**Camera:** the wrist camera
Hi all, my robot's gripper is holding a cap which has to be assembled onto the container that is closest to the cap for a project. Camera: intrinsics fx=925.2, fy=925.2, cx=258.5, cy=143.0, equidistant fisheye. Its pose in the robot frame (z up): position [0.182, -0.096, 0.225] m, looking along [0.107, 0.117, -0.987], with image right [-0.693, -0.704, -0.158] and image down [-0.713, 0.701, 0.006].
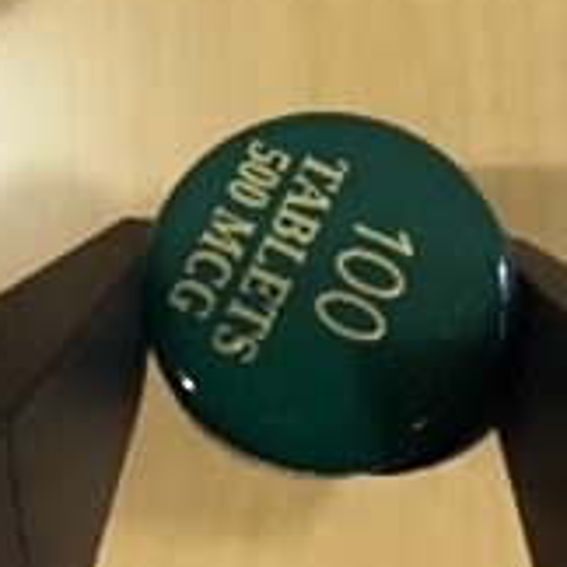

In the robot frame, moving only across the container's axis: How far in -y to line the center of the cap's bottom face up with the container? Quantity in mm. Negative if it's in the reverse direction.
-1.3

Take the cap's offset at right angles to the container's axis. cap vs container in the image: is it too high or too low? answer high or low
high

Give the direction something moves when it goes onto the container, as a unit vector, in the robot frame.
[0.00, 0.00, -1.00]

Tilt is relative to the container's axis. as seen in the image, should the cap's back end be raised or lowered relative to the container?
it should be lowered.

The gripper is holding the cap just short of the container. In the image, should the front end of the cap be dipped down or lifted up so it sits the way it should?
up

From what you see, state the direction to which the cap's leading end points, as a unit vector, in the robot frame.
[-0.18, 0.41, -0.90]

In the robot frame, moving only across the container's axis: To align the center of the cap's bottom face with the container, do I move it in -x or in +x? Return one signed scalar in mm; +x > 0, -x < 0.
-11.5

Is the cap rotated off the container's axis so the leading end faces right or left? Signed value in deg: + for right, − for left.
-10

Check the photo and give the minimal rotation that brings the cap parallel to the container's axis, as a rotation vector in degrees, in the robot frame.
[-24, -10, 0]
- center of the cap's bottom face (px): (318, 318)
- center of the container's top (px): (379, 368)
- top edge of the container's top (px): (381, 253)
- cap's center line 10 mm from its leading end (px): (326, 297)
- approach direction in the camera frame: [0.16, -0.01, 0.99]
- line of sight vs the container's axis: 14 degrees
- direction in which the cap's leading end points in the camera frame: [-0.02, 0.41, 0.91]

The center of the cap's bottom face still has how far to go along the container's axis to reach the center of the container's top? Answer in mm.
Unclear from nearly end-on: roughly 7 to 21 mm. A side view would settle it.
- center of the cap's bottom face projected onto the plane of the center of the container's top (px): (327, 301)
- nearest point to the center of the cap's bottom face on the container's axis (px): (376, 392)
